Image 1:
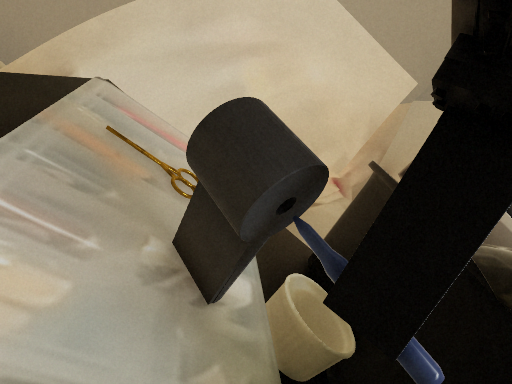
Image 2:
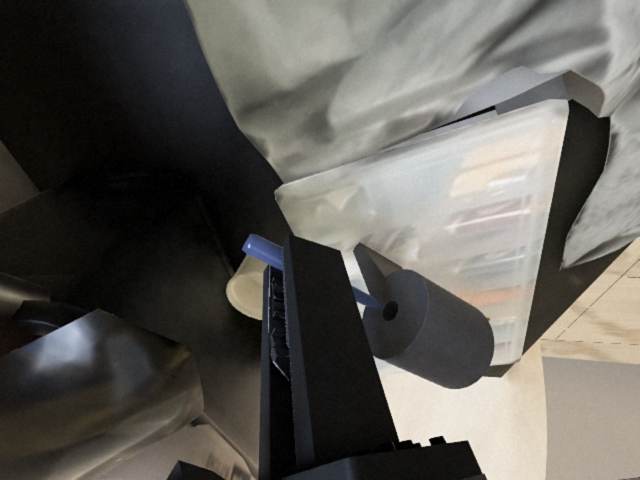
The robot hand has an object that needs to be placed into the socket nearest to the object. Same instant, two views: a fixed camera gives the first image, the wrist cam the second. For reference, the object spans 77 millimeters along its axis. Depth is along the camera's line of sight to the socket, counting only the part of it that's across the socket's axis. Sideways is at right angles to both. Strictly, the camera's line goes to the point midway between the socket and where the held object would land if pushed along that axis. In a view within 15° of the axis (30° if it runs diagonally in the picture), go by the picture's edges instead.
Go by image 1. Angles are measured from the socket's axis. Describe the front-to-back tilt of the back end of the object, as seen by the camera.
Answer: Leaning away from the camera

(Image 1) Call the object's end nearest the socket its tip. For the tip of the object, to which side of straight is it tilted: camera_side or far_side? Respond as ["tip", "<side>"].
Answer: ["tip", "camera_side"]

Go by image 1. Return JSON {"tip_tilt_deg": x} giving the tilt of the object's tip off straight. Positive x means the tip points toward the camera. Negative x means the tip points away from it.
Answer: {"tip_tilt_deg": 2}

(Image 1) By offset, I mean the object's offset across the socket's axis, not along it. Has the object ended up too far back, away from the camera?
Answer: Yes
